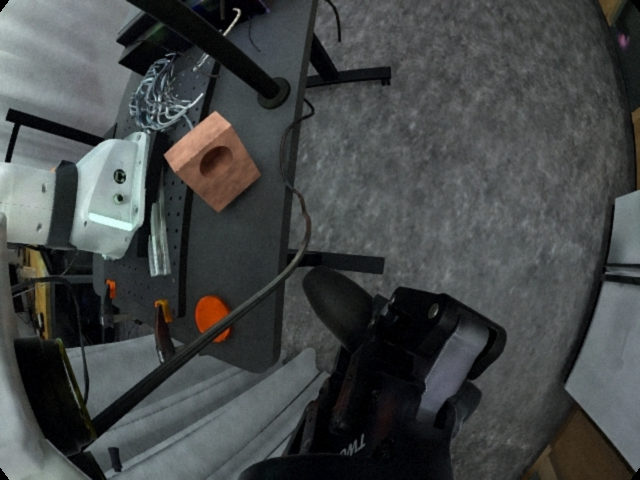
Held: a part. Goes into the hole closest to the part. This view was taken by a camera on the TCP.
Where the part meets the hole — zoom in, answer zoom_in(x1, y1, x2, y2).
zoom_in(110, 130, 380, 400)
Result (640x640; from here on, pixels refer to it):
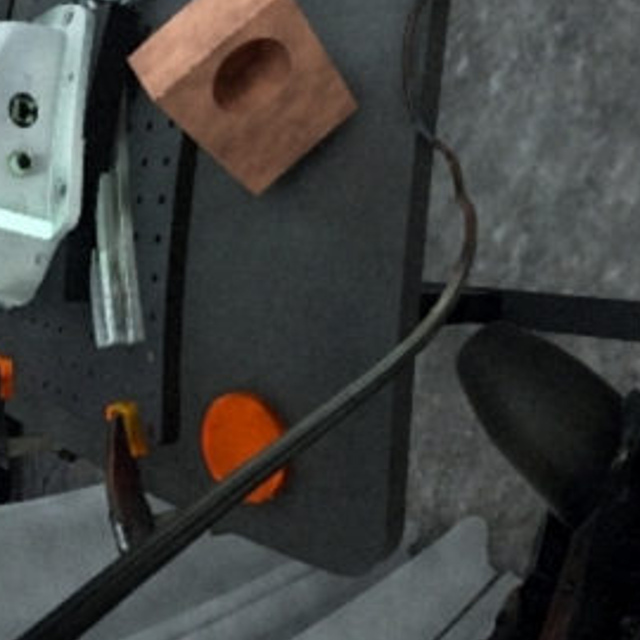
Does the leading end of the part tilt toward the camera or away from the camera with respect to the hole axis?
away
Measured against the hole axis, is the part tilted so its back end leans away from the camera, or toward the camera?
toward
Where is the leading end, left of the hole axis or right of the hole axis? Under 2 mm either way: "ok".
left
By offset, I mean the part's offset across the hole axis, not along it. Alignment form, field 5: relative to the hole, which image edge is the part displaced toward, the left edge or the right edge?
Left edge
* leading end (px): (483,348)
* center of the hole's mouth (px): (252,77)
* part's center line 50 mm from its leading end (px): (583,449)
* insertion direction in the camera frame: [-0.66, -0.67, 0.33]
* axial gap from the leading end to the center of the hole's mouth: 163.3 mm
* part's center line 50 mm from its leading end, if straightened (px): (586,459)
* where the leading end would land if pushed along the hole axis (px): (247,81)
